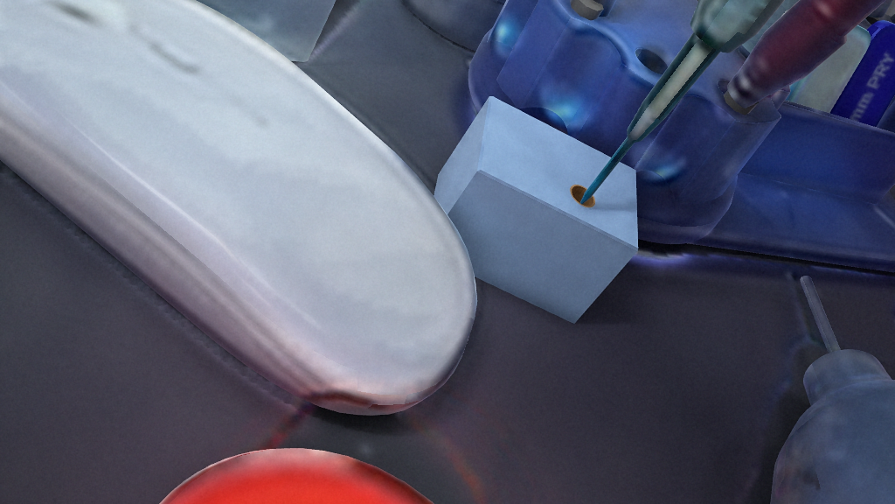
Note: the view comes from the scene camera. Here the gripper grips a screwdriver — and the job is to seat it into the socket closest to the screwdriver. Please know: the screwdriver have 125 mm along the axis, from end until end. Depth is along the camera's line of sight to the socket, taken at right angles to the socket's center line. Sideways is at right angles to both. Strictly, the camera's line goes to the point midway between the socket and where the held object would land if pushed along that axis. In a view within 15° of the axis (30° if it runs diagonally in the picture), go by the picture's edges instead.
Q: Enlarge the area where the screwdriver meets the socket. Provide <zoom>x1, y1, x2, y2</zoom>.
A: <zoom>520, 70, 690, 240</zoom>
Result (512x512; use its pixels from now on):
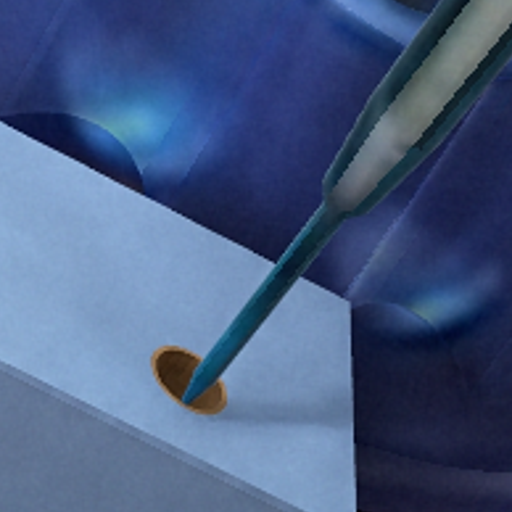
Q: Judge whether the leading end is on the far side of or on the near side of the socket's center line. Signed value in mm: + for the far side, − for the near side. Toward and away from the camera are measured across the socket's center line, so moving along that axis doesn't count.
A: -3.6
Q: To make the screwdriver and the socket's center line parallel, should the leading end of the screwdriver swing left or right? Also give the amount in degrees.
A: left, 1°
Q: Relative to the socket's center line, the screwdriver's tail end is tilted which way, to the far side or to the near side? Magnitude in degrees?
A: far side, 1°
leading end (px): (185, 402)
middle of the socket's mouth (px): (189, 380)
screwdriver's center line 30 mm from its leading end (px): (449, 58)
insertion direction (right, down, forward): [-0.46, 0.65, 0.61]
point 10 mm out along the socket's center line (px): (271, 275)
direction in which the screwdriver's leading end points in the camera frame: [-0.46, 0.66, 0.59]
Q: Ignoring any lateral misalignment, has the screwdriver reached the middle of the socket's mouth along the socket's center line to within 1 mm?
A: yes
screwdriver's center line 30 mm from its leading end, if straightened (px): (451, 65)
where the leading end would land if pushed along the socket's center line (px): (180, 408)
